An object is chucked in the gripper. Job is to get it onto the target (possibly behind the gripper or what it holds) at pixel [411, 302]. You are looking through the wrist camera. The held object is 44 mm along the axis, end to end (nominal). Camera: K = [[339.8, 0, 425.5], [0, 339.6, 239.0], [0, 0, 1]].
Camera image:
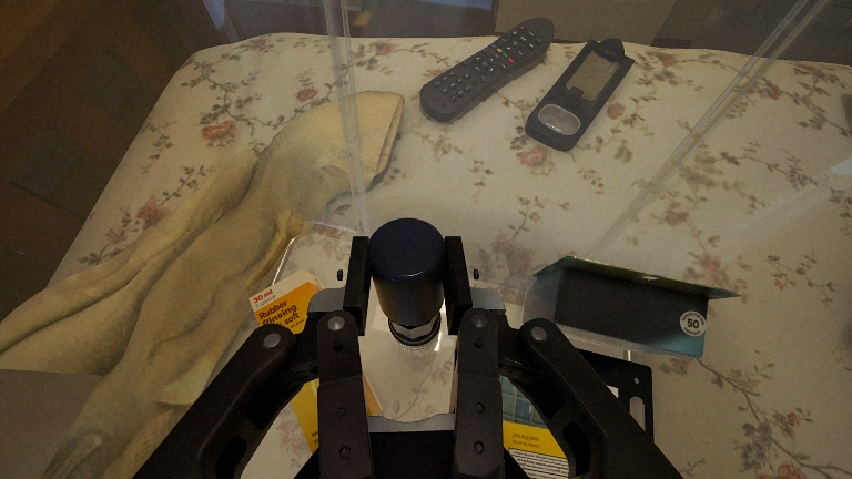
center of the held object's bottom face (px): x=411, y=295
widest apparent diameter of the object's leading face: 66 px
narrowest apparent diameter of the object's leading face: 58 px
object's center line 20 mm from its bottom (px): x=409, y=275
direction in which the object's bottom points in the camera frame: [0.03, 0.61, 0.79]
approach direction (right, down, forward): [0.01, 0.41, 0.91]
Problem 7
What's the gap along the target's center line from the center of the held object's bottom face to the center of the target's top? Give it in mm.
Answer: Unclear from nearly end-on: about 2 to 21 mm. A look from the side would settle it.
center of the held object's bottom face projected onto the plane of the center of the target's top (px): x=412, y=297
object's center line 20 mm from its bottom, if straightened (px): x=409, y=284
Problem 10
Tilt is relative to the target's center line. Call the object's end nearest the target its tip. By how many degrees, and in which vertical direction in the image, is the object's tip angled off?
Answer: 13° down
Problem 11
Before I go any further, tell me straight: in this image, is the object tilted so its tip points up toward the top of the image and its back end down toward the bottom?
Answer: No
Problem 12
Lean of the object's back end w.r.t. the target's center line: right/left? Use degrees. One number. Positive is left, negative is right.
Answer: 1
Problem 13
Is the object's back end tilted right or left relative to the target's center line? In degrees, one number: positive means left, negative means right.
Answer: 1
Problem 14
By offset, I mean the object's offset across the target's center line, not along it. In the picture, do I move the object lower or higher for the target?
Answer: Move it lower in the picture.
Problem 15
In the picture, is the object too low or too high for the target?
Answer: It's too high in the picture.
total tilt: 13°
